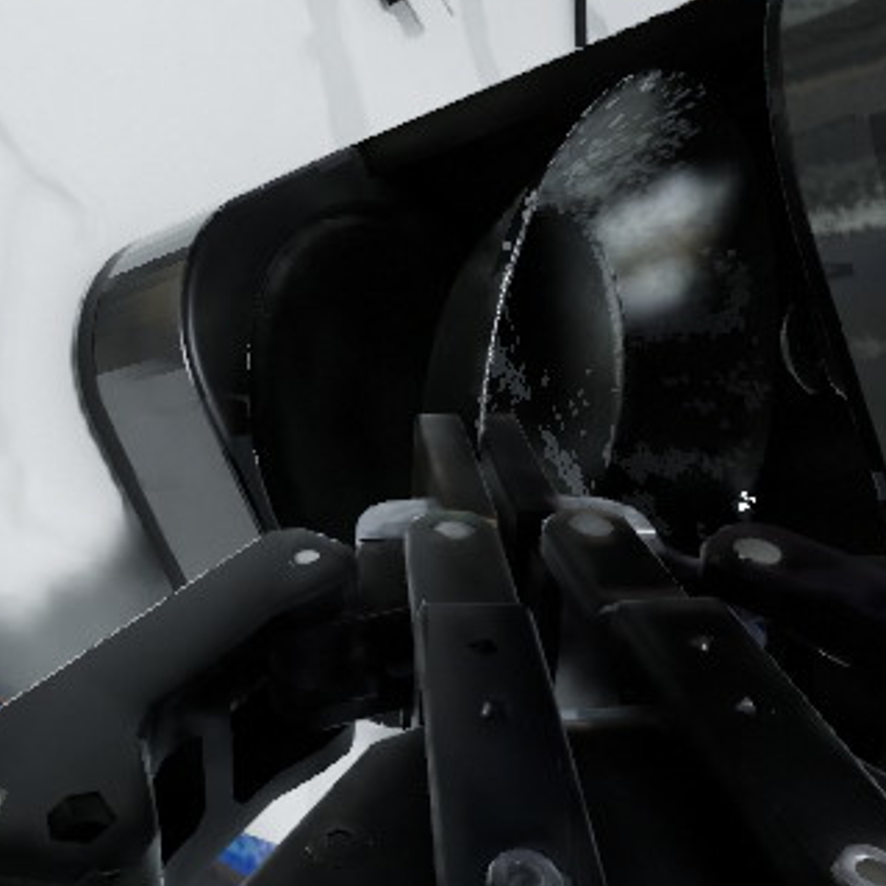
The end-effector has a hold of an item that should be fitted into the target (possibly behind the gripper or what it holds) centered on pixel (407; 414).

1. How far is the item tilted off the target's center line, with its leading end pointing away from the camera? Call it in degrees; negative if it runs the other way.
2

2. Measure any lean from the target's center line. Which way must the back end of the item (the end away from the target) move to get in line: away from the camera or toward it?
Away from the camera

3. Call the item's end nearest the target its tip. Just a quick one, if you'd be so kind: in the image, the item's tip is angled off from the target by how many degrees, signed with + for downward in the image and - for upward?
-15°

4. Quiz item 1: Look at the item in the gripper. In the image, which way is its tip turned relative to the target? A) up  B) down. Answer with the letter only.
A

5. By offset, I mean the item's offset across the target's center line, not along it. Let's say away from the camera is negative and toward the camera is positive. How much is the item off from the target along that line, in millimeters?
+20.3 mm

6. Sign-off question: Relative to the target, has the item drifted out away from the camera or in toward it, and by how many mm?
In toward the camera, 20.3 mm

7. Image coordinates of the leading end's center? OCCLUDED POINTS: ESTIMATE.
[534, 399]

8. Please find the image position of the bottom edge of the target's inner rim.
[448, 631]

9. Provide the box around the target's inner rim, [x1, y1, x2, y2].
[251, 203, 526, 637]

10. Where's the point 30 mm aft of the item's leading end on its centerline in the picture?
[665, 415]

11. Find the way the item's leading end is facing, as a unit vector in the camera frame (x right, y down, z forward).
[-0.73, -0.10, 0.68]

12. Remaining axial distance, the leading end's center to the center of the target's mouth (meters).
0.0511 m

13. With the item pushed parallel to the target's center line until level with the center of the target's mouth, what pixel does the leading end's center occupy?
[361, 430]

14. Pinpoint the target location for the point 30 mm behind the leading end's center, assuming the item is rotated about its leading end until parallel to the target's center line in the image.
[664, 375]
